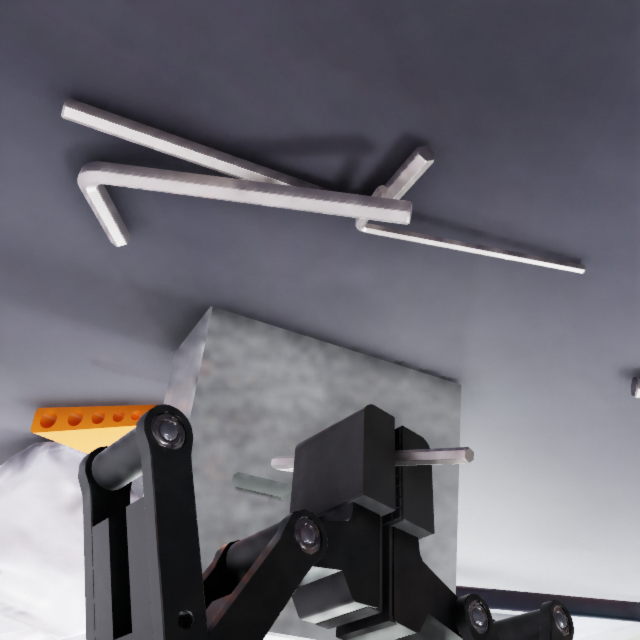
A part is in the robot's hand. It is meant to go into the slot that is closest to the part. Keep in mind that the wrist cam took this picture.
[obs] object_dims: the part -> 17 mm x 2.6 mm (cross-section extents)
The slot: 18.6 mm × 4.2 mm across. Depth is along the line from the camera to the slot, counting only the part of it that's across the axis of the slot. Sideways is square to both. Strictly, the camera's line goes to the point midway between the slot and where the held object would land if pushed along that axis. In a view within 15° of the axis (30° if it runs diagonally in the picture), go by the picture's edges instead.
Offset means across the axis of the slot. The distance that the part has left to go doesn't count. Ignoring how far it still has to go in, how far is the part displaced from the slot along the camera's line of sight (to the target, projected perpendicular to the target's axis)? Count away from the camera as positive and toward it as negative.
-2.9 mm
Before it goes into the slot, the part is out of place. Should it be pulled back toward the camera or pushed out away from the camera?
Pushed out
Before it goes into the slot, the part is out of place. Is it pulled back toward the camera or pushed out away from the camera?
Pulled back
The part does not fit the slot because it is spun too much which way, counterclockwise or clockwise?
counterclockwise
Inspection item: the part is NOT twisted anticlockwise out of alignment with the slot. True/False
False
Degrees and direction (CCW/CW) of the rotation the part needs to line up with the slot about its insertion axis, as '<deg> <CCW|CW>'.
8 CW
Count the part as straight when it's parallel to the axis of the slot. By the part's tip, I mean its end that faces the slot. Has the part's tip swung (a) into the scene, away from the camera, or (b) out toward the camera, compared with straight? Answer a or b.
b
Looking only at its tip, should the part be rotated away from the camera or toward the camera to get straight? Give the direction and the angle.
Away from the camera, 5°
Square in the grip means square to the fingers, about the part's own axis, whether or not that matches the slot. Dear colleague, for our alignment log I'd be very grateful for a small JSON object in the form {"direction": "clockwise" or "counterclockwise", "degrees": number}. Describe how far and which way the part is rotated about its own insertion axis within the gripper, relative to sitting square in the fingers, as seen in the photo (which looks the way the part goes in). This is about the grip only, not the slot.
{"direction": "counterclockwise", "degrees": 15}
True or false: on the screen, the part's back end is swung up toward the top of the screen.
False
